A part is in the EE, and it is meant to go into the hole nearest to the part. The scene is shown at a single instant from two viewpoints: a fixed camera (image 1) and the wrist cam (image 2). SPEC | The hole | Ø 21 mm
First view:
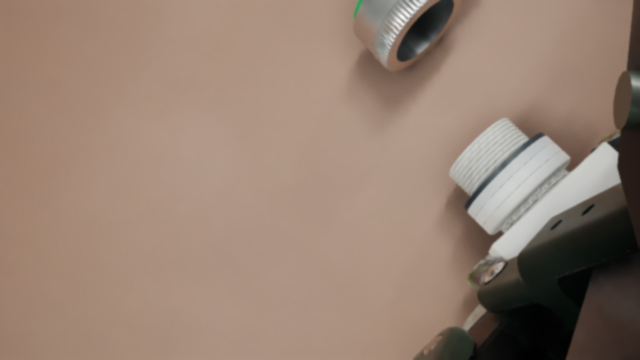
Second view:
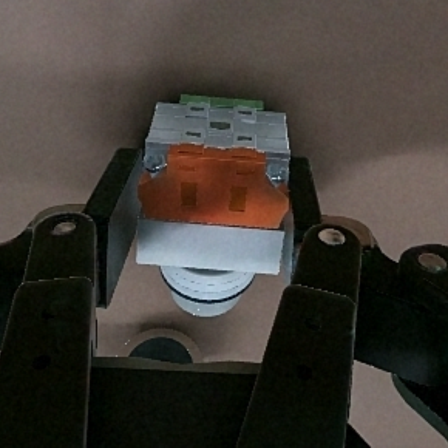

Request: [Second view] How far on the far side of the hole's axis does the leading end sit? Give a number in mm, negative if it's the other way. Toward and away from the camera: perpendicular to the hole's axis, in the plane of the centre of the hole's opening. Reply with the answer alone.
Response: 2.0

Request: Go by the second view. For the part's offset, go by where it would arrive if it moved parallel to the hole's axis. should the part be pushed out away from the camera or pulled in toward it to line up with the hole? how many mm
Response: pulled in toward the camera, 2.0 mm

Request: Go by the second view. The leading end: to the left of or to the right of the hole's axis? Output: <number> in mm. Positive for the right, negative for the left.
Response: 12.9

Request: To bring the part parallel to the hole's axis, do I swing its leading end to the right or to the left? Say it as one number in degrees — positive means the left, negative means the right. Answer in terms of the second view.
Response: -1
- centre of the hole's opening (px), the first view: (425, 30)
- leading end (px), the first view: (477, 147)
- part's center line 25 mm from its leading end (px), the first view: (549, 216)
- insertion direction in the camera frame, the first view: [-0.66, -0.69, 0.30]
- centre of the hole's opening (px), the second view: (158, 369)
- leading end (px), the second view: (206, 285)
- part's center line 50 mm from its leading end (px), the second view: (218, 141)
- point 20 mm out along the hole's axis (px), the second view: (160, 322)
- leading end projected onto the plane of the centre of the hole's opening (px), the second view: (200, 363)
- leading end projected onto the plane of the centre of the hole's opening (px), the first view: (391, 66)
